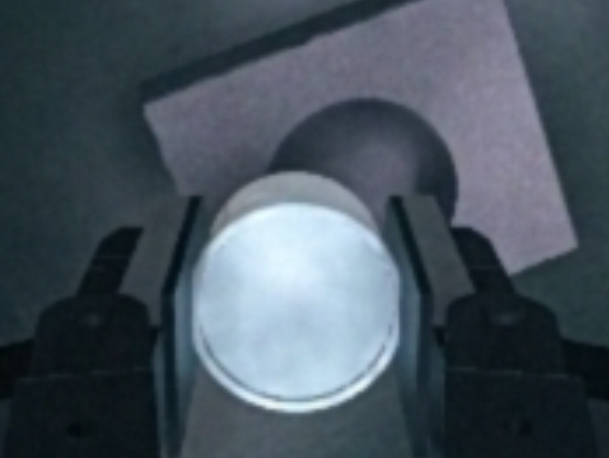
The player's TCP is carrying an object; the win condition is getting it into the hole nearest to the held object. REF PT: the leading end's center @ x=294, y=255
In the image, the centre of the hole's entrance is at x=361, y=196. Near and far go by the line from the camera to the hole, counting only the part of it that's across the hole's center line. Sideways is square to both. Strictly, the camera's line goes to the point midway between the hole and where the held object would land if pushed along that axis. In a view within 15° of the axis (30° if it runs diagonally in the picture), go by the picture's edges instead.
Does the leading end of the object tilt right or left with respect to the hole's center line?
Right
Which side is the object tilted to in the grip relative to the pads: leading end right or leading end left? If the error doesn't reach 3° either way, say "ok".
ok
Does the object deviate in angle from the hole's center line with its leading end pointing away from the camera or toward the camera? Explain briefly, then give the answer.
Leading end at x=294, y=255
20 mm back along its center line: x=295, y=299
If it were straight, that would be at x=316, y=305
The difference has a component of 14.7 px toward the camera
At about 6.59 px/mm, that's 14.7 / 6.59 = 2.2 mm
Its tail end leans asin(2.2 / 20) = 6° that way, so its leading end points away from the camera
=> Away
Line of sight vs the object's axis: 18°
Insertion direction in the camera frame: [-0.16, -0.22, 0.96]
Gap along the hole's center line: 14.0 mm
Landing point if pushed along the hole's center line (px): x=281, y=227
